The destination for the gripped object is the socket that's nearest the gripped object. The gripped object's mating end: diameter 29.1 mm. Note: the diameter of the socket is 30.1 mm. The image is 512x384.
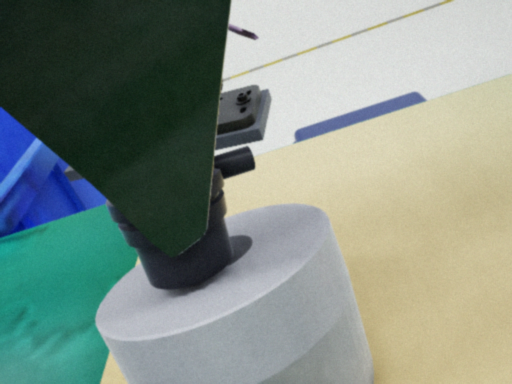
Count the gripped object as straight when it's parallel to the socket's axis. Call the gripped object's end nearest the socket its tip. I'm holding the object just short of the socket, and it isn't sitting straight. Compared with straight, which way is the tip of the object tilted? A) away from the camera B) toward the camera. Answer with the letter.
A

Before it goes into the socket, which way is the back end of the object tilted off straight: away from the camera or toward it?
The back end is tilted 5° toward the camera.

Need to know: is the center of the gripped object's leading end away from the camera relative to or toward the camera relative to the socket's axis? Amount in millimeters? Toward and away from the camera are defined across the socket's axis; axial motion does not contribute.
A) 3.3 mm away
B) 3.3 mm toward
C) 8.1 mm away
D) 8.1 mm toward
D

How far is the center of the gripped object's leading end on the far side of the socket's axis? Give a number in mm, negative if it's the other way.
-8.1

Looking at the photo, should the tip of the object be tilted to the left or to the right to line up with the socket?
To the right.
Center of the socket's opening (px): (212, 256)
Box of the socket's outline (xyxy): [172, 235, 252, 280]
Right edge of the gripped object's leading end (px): (232, 249)
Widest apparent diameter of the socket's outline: 87 px
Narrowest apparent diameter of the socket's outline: 29 px
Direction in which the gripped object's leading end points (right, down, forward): [0.25, 0.92, 0.30]
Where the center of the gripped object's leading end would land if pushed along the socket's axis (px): (195, 273)
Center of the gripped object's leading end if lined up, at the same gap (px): (208, 247)
